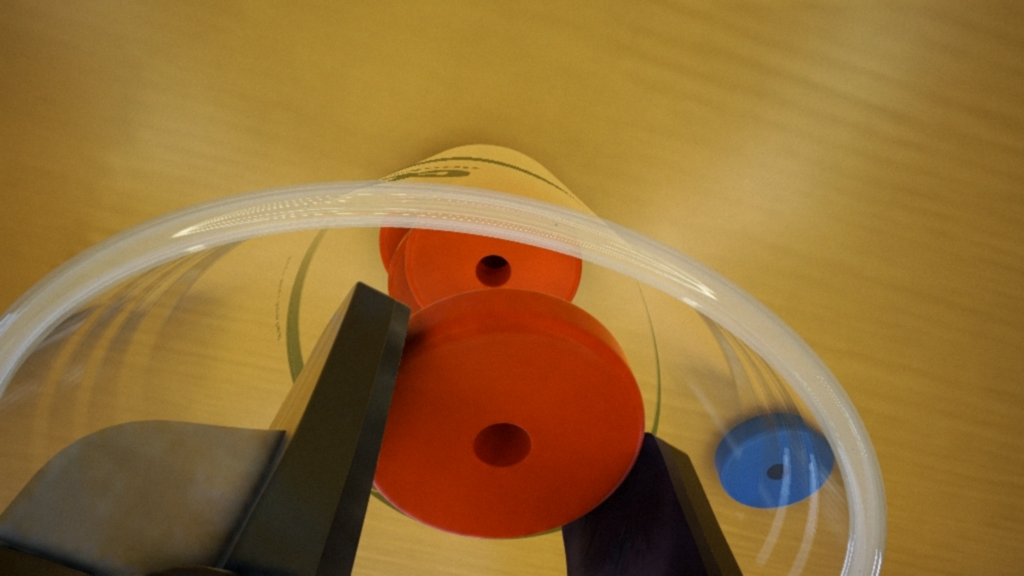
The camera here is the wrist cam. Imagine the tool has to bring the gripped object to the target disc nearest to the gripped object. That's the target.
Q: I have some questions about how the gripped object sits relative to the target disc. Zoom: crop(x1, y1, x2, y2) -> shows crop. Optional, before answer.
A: crop(270, 86, 760, 576)
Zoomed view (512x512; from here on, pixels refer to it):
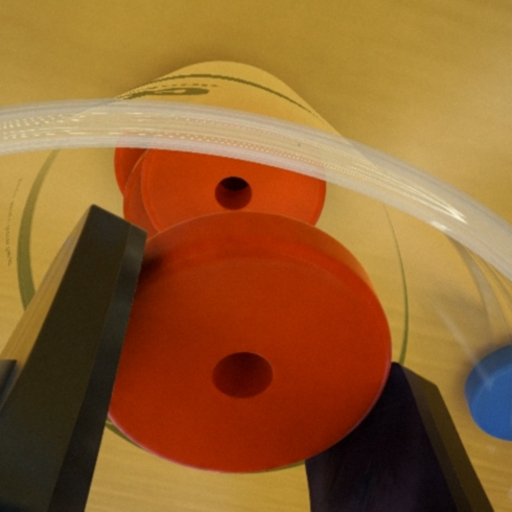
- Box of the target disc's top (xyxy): [140, 105, 325, 270]
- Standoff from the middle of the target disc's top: 42.0 mm
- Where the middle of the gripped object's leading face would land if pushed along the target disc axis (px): (245, 194)
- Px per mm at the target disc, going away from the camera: 4.4
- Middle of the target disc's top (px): (233, 194)
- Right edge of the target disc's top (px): (325, 200)
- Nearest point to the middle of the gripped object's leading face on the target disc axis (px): (221, 327)
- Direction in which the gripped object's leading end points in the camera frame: [-0.06, -0.47, 0.88]
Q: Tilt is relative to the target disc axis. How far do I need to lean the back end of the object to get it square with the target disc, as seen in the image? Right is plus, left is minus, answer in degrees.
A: -4°
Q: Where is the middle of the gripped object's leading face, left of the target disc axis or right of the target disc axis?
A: Right
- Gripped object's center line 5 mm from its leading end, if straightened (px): (239, 352)
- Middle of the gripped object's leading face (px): (240, 328)
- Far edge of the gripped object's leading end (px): (232, 425)
